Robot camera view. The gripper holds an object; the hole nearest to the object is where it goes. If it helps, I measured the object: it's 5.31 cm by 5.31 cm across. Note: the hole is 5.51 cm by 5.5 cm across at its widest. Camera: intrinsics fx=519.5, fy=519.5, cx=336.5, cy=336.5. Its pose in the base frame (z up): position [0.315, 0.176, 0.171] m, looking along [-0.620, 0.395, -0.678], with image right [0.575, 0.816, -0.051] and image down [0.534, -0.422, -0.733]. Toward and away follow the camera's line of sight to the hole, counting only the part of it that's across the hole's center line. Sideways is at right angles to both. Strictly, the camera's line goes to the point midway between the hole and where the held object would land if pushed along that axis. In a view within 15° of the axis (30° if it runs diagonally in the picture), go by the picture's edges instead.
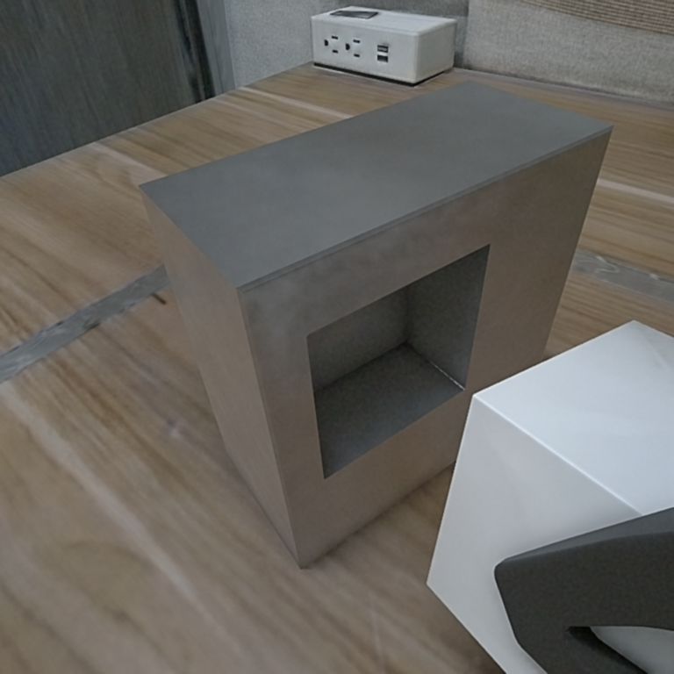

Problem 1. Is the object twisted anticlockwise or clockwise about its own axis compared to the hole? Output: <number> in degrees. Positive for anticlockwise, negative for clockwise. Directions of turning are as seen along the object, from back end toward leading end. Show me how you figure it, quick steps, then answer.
Across its leading end, its midline runs from [502, 530] to [563, 351]
Matched to the hole, that would run from [517, 519] to [545, 361]
So it's rolled about 12° clockwise
=> -12
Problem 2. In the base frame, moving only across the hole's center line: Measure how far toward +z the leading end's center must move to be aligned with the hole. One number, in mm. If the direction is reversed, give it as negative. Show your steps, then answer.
Move toward the bottom of the picture ≈ 4.5 mm, along [0.00, -0.83, -0.56]
Move away from the viewer ≈ -1.5 mm, along [0.00, 0.56, -0.83]
z: 4.5 × -0.56 + -1.5 × -0.83 = -1.3 mm
=> -1.3
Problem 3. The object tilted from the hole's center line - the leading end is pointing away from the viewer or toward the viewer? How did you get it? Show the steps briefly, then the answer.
If it were straight, the object would be seen about 75° from end-on
It's seen about 70° from end-on
Its back end leans 75 - 70 = 5° toward the viewer, so its leading end points away from the viewer
=> Away
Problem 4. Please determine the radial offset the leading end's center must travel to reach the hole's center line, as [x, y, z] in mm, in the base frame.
[0.0, -4.6, -1.3]
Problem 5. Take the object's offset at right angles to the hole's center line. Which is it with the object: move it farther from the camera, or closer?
Move it closer to the camera, 1.5 mm.
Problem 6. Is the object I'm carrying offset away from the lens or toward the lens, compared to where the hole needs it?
It's offset away from the lens.
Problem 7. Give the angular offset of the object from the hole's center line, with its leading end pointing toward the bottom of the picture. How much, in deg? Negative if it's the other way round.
4
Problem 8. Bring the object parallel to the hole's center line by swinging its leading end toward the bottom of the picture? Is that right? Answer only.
No
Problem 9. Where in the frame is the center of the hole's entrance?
[402, 368]
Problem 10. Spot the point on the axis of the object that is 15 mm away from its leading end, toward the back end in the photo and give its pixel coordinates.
[590, 496]
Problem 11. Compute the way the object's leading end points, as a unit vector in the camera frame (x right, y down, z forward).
[-0.58, -0.45, 0.68]
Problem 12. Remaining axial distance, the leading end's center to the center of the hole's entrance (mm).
37.6 mm
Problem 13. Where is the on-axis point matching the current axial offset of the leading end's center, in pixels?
[514, 465]
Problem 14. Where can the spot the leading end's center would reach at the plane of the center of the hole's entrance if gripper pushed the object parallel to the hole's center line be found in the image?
[416, 357]
